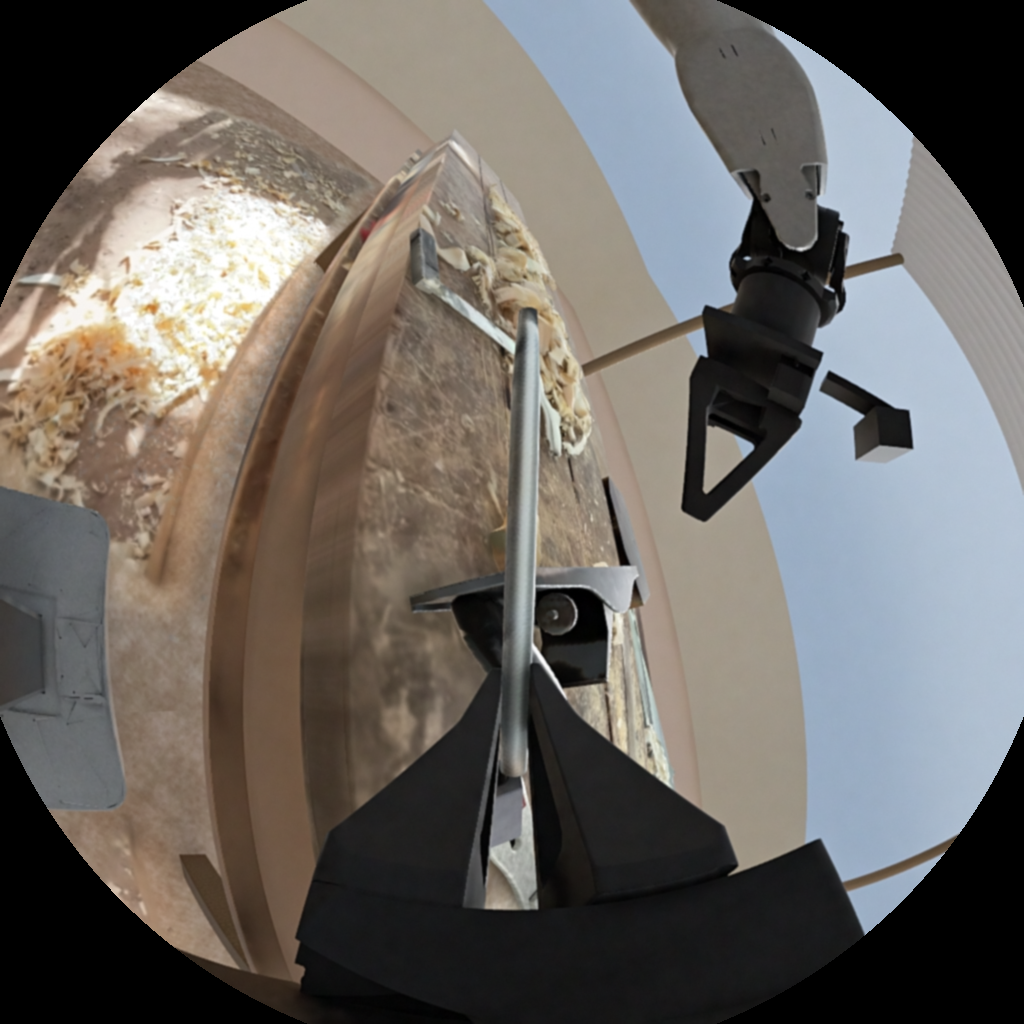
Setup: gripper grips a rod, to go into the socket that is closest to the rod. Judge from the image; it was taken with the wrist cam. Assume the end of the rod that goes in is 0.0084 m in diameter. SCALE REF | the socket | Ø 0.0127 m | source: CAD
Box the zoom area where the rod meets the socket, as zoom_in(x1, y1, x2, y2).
zoom_in(440, 660, 590, 810)
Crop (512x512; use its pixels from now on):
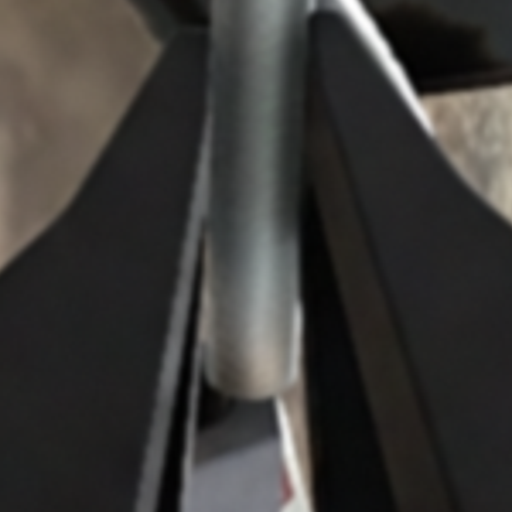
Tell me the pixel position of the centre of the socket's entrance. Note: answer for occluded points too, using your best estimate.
[157, 396]
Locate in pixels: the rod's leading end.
[250, 380]
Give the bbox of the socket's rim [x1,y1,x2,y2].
[89, 360, 227, 435]
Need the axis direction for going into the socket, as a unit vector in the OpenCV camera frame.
[-0.02, 1.00, -0.06]
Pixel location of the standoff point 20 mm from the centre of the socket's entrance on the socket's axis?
[156, 219]
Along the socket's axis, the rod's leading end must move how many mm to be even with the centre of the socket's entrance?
1 mm
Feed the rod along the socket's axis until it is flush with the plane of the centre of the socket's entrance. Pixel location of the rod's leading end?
[250, 391]
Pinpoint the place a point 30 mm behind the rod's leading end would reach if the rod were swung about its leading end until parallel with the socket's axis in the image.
[256, 102]
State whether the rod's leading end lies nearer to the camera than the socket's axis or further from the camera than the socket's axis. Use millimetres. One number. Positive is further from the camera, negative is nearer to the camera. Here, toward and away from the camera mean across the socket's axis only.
1
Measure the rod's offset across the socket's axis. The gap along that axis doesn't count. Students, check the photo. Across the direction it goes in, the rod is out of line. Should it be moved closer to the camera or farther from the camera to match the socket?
Closer
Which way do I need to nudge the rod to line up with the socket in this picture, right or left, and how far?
Left, 8 mm
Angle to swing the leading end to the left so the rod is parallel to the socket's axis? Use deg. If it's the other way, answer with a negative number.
-1
